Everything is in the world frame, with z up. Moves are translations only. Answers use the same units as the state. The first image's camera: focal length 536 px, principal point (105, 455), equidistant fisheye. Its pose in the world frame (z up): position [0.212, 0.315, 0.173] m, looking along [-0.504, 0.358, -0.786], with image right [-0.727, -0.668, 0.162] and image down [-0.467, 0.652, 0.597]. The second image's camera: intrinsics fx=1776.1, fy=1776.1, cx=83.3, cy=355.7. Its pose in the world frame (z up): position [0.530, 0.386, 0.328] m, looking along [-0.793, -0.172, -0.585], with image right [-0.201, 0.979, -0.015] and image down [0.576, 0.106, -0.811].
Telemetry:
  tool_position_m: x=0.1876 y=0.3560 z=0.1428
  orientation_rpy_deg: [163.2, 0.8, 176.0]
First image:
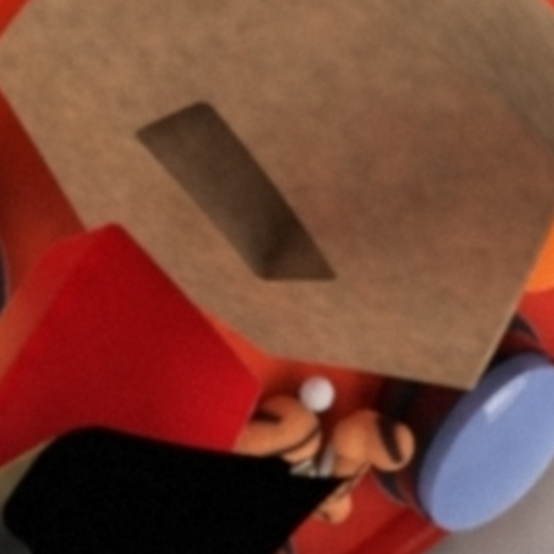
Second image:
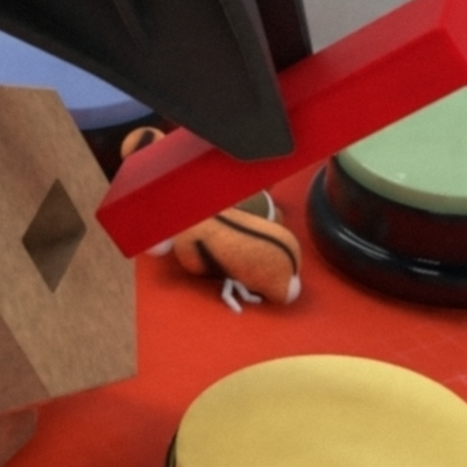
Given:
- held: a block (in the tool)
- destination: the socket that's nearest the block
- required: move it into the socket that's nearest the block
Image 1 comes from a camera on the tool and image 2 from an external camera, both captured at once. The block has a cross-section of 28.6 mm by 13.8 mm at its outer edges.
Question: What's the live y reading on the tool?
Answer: 0.3560 m

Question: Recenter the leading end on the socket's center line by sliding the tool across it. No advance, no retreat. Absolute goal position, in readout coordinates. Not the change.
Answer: x=0.1876 y=0.3561 z=0.1426

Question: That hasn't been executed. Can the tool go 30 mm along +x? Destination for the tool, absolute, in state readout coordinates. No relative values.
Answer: x=0.2176 y=0.3560 z=0.1428
